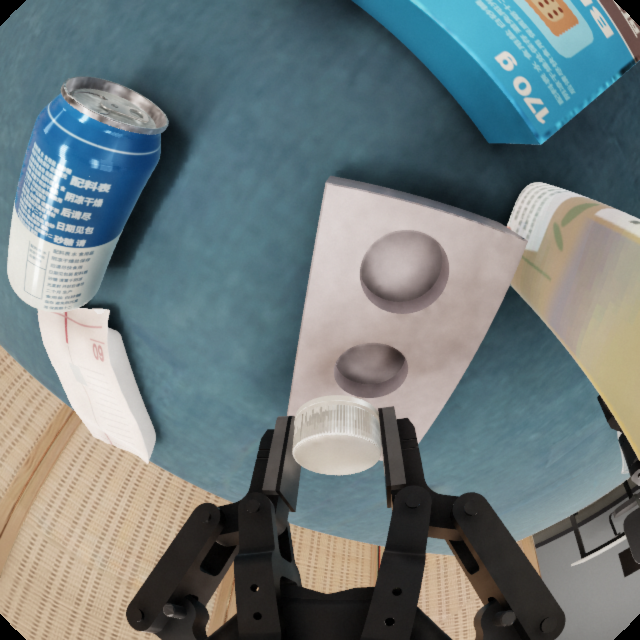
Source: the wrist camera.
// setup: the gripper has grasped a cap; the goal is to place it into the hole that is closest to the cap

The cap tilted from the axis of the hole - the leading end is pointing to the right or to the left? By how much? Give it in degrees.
Left, 2°

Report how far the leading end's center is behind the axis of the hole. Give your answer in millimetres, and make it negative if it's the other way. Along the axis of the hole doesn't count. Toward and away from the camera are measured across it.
1.0

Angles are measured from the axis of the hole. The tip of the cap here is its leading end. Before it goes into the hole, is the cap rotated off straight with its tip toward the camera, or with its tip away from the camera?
It's rotated with its tip toward the camera.

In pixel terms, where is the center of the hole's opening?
(371, 372)

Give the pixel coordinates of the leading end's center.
(337, 421)

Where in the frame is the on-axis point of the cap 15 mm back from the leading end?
(336, 451)

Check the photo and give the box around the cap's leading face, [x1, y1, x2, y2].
[295, 394, 380, 443]

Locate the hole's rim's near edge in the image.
(372, 342)

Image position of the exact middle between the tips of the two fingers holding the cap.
(338, 435)

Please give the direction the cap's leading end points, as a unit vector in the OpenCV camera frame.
[0.06, -0.58, 0.81]

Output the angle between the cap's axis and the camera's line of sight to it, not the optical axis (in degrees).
55°

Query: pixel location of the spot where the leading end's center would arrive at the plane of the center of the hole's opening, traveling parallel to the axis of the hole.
(340, 374)
